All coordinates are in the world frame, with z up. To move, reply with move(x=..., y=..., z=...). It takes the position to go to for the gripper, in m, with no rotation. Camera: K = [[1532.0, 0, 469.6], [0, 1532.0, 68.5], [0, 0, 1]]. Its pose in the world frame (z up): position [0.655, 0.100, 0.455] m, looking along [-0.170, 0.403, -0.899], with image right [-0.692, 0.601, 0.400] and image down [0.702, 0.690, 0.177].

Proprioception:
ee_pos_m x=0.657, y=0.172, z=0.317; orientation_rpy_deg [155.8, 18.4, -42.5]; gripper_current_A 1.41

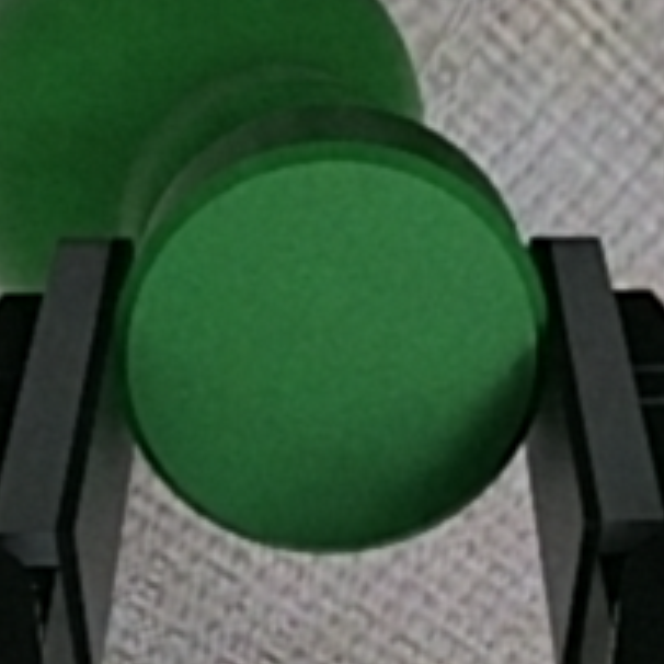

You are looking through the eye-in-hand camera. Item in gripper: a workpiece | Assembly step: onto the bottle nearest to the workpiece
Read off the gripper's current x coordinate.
0.657 m
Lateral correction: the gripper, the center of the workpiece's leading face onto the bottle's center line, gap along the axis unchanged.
move(x=0.655, y=0.170, z=0.317)
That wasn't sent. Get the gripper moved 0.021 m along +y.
move(x=0.657, y=0.193, z=0.317)
